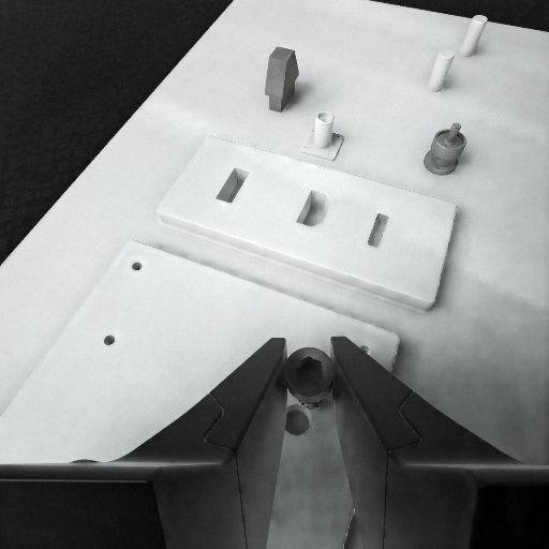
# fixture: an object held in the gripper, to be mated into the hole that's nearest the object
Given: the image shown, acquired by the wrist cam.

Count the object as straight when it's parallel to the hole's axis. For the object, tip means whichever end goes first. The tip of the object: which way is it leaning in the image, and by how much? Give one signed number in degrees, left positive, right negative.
-4°

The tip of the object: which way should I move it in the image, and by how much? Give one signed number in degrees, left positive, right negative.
4°

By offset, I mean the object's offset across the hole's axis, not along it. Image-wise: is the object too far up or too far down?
Too far up

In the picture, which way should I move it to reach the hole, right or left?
left

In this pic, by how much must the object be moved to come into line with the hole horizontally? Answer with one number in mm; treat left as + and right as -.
+4 mm

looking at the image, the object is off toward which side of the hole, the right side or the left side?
the right side
